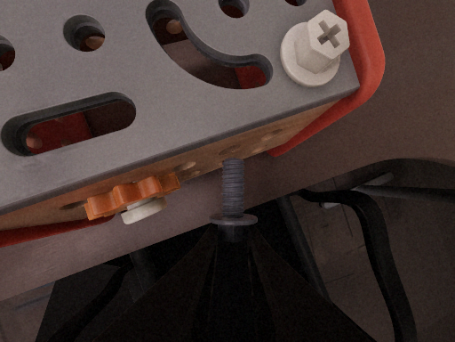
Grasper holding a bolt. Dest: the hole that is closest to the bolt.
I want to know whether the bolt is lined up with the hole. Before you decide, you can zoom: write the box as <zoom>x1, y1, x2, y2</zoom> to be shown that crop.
<zoom>190, 110, 320, 240</zoom>
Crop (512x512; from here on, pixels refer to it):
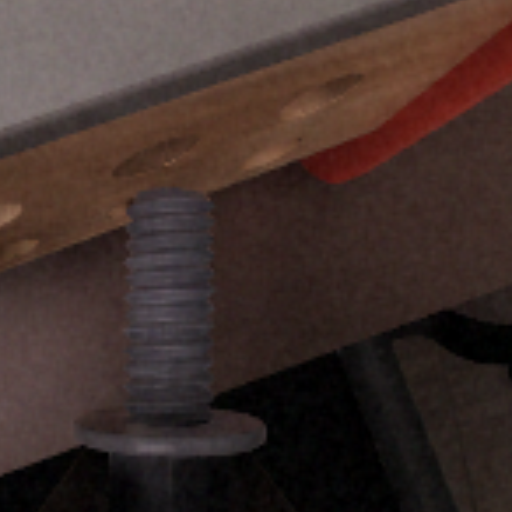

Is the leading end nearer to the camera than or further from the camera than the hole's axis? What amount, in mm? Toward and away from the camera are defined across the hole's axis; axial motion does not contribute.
Unclear from this view: probably between 9.0 mm nearer and 2.0 mm further. I'd look again from closer, or from another side.

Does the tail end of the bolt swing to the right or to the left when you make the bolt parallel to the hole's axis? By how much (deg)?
Right, 23°
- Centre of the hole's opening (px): (155, 157)
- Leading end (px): (173, 195)
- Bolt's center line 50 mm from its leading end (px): (169, 489)
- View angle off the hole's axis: 75°
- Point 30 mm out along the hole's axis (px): (218, 308)
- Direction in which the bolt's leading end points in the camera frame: [0.02, -0.99, 0.13]
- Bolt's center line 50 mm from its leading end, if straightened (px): (286, 468)
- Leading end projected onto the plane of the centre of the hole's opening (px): (155, 152)
